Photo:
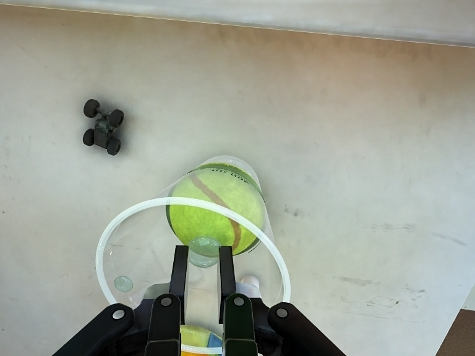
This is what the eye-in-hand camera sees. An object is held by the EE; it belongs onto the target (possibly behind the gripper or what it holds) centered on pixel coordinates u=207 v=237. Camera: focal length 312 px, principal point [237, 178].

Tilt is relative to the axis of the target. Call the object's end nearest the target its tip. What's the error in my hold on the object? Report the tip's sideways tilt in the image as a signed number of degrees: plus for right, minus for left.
-12°
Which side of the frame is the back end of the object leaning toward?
Right
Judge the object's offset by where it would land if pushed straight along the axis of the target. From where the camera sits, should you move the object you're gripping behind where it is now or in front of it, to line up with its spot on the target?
In front
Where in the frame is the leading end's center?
[204, 248]
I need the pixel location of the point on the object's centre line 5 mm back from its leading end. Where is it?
[204, 254]
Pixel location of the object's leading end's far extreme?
[199, 262]
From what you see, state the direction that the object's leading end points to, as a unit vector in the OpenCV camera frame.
[-0.08, -0.42, 0.90]
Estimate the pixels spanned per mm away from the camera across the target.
1.4
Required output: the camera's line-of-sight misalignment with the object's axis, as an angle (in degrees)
38 degrees
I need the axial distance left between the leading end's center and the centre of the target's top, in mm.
8 mm
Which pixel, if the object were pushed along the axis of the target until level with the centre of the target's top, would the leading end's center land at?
[207, 240]
